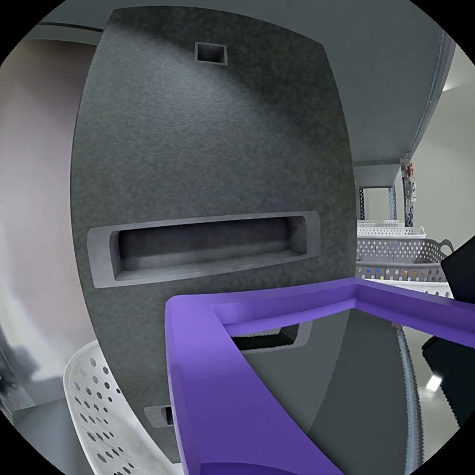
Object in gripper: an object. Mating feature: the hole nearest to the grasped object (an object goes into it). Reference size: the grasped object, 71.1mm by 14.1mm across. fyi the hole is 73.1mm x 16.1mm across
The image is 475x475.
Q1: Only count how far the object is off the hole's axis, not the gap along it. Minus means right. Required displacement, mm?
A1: 15.9 mm
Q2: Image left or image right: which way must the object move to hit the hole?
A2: Image left
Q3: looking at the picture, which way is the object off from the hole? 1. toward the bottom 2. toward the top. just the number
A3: 1
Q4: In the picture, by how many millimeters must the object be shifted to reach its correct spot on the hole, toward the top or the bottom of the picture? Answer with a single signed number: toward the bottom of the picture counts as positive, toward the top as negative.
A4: -18.9 mm
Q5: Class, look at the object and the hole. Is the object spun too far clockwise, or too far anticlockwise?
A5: clockwise
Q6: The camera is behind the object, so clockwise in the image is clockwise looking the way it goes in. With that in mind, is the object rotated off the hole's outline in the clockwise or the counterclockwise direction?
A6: It's rotated off in the clockwise direction.
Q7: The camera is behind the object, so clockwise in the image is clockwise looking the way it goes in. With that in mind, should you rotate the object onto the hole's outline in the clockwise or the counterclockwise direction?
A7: Rotate it in the counterclockwise direction.
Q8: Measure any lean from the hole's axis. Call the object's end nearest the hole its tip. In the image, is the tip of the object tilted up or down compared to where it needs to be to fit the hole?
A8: down
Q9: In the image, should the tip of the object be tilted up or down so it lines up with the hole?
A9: up
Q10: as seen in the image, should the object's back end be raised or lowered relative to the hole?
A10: it should be lowered.
